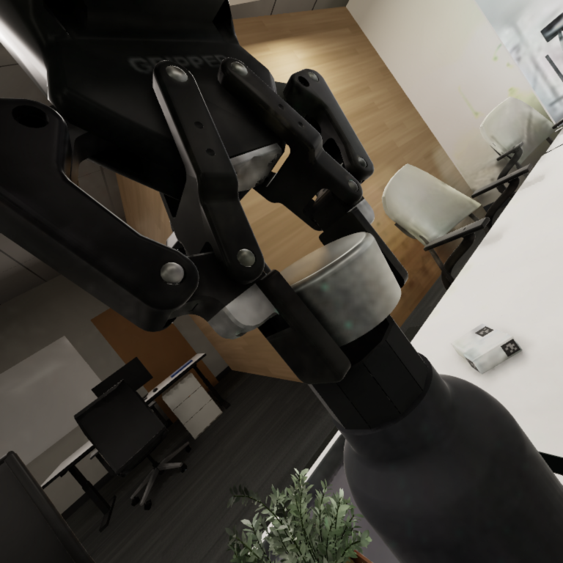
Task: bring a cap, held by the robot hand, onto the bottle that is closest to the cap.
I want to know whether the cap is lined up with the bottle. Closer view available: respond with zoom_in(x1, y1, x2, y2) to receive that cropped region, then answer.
zoom_in(290, 180, 520, 410)
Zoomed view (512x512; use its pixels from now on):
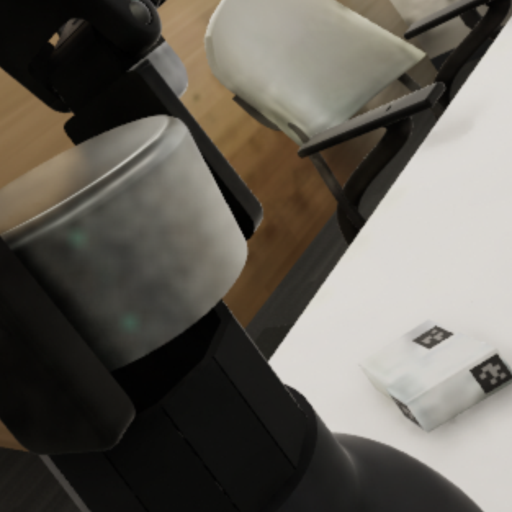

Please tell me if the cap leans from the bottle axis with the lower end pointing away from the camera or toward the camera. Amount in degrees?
Away, 6°

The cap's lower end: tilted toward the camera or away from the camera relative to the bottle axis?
Away

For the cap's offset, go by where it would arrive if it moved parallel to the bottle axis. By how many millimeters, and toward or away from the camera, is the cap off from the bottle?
3 mm toward the camera.

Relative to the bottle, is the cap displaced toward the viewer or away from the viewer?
Toward the viewer

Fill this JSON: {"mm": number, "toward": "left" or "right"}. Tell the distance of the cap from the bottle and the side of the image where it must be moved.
{"mm": 5, "toward": "left"}

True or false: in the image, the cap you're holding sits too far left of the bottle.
False

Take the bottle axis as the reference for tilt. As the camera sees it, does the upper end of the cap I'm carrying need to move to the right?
No

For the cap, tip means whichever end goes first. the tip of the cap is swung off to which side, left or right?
left

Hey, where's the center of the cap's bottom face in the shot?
(107,299)

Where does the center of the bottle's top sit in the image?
(121,366)

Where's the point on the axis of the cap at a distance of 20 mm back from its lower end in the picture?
(52,204)

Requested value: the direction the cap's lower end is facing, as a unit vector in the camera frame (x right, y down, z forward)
[0.51, 0.85, 0.16]

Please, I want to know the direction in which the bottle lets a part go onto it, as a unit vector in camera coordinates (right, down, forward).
[0.60, 0.80, 0.05]

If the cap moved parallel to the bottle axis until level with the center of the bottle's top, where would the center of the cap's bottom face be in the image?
(147,354)
